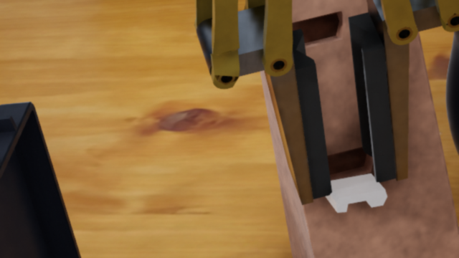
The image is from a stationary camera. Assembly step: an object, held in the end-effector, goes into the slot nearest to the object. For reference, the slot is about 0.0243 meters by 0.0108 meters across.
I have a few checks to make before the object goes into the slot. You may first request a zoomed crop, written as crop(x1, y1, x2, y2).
crop(300, 148, 410, 258)
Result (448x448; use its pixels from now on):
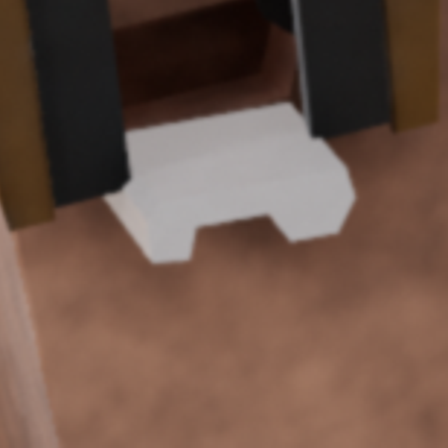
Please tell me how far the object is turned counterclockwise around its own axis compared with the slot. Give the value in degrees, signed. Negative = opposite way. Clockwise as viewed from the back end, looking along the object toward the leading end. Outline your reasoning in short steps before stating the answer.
Across its leading end, its midline runs from (98, 167) to (298, 131)
Matched to the slot, that would run from (99, 174) to (297, 124)
So it's rolled about 4° clockwise
So: -4
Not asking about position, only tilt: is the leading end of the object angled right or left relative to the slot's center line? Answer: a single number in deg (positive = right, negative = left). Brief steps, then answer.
Leading end at (198, 149)
20 mm back along its center line: (247, 210)
If it were straight, that would be at (241, 192)
The difference has a component of 5.9 px right
At about 10.73 px/mm, that's 5.9 / 10.73 = 0.5 mm
Its back end leans asin(0.5 / 20) = 1° that way, so its leading end points left
So: -1
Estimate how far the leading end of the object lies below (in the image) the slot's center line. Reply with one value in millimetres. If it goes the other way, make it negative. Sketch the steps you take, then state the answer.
Leading end at (198, 149), slot at (180, 69)
Gap along the axis ≈ 10.2 mm
Pushed straight in, it lands at (177, 128)
Its miss has a component of 59.2 px down in the image
Scale that way ≈ 10.33 px/mm
Offset = 59.2 / 10.33 = 5.7 mm
So: 5.7
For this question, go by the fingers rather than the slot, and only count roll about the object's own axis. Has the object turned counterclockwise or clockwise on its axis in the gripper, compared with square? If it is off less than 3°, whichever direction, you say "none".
clockwise
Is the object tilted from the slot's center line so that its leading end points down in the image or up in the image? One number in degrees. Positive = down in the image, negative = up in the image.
-5
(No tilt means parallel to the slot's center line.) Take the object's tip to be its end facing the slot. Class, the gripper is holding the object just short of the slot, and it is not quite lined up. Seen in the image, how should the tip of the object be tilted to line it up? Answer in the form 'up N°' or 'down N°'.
down 5°
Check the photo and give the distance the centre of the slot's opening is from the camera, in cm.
66.0 cm
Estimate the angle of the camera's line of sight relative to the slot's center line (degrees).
16
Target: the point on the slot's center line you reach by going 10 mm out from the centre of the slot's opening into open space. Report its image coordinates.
(201, 89)
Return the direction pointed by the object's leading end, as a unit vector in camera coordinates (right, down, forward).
[-0.16, -0.25, 0.96]
